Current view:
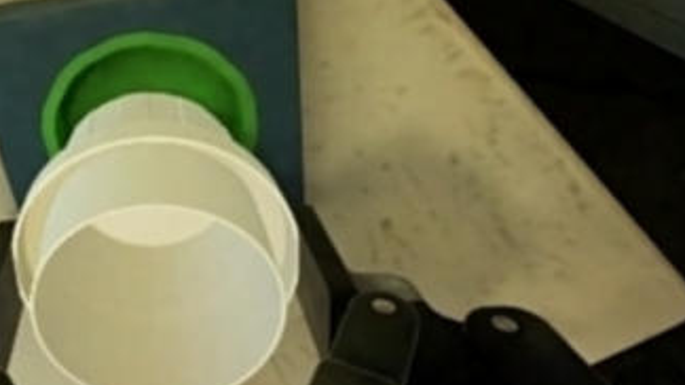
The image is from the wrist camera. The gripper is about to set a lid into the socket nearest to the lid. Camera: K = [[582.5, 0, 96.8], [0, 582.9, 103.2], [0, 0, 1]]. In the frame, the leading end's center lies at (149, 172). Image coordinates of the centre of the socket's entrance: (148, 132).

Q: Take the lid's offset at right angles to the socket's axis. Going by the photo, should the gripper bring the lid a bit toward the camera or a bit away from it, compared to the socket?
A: A bit toward the camera, 12.7 mm.

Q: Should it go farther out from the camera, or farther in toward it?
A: Farther in toward the camera, 12.7 mm.

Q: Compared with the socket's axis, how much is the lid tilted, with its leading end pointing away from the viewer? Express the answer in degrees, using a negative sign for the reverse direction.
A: 7

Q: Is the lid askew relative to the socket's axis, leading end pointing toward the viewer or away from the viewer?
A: away

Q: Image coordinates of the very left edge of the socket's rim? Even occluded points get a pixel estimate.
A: (54, 135)

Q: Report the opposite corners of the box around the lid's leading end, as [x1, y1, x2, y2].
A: [61, 91, 237, 245]

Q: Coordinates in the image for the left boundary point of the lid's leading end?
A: (61, 175)

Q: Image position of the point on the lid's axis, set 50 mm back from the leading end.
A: (154, 271)

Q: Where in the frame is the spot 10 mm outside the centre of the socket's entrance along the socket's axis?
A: (149, 149)

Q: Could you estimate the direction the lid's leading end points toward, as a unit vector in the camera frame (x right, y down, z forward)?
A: [0.06, -0.38, 0.92]

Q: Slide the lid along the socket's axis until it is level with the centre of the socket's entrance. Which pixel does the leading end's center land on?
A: (148, 164)
